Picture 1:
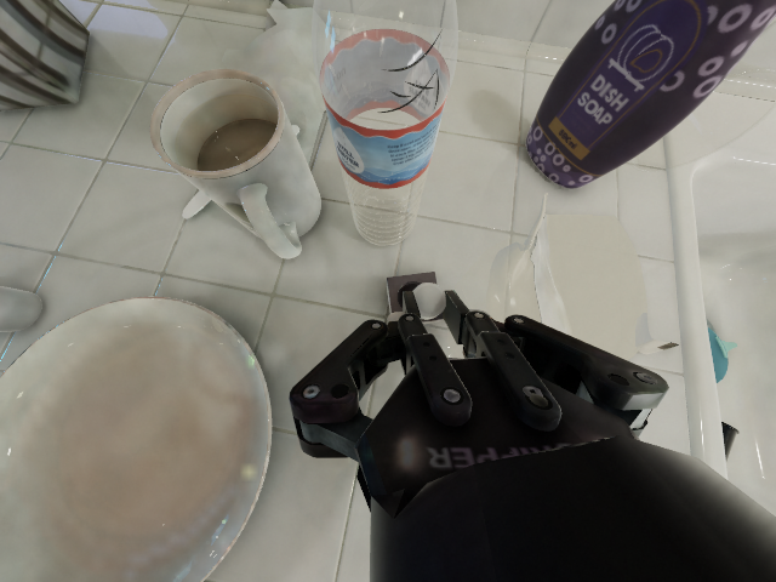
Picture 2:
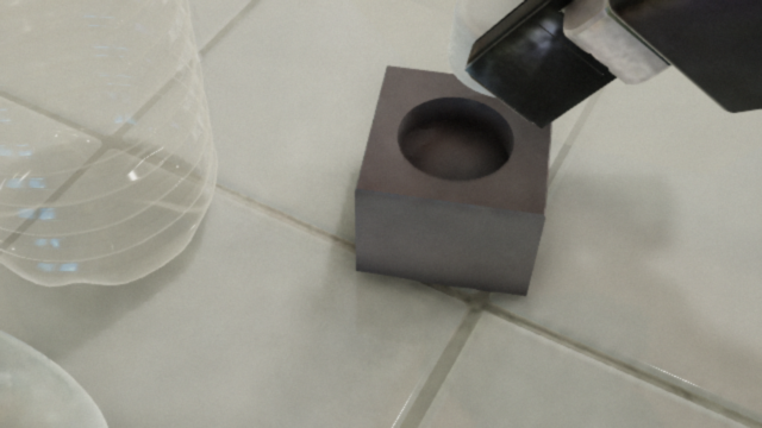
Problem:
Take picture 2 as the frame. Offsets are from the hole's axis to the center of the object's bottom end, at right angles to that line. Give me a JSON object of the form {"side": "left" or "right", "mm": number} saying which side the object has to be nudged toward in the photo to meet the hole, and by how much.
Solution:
{"side": "left", "mm": 9.0}

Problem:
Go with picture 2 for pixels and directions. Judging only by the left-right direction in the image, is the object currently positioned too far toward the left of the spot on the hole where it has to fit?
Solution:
No

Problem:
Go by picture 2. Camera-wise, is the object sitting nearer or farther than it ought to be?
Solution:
farther

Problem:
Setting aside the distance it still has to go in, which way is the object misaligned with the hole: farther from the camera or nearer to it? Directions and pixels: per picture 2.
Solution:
Farther

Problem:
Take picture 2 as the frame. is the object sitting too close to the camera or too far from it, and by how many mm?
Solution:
too far from the camera, 5.6 mm
